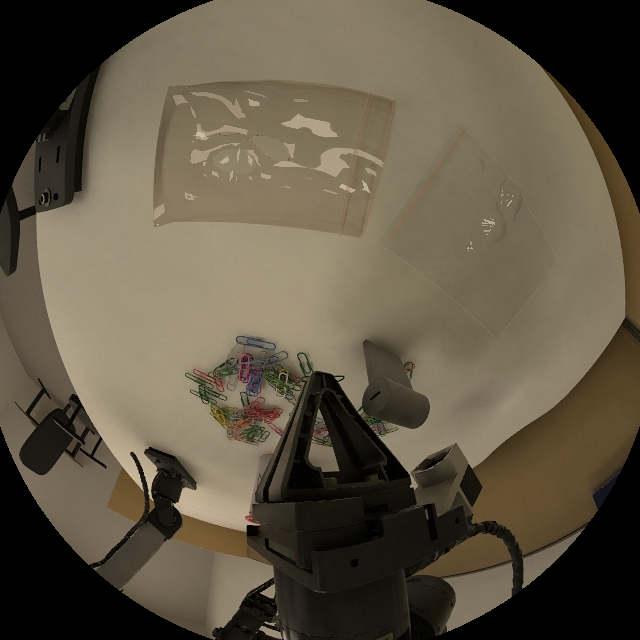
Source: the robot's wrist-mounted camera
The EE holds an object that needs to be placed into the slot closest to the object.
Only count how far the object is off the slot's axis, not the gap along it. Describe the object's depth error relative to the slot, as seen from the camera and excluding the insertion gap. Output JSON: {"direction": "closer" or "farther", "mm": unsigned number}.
{"direction": "farther", "mm": 25.6}

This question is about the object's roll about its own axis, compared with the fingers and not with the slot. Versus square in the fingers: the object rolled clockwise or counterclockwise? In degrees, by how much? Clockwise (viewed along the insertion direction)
Can't tell exactly from this view: probably between 13 degrees clockwise and 16 degrees counterclockwise. A closer look or another angle would help.

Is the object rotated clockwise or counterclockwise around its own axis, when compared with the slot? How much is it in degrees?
Unclear from this view: somewhere between 15 degrees clockwise and 13 degrees counterclockwise. A closer look or another angle would help.

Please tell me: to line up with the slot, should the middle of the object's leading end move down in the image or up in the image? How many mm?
2.3 mm down

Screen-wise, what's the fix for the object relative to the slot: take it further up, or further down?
Take it further down on the screen.

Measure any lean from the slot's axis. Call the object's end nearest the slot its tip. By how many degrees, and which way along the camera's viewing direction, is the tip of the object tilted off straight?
11° away from the camera

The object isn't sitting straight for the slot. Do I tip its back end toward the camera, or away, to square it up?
Away

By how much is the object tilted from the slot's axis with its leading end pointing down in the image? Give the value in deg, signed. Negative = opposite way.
-20
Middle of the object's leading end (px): (343, 378)
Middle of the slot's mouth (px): (375, 395)
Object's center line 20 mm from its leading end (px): (316, 379)
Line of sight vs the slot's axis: 53 degrees
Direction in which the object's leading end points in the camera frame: [0.86, 0.11, 0.50]
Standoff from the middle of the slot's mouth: 9.8 mm
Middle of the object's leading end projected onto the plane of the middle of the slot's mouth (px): (355, 383)
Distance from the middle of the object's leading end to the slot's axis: 25.7 mm
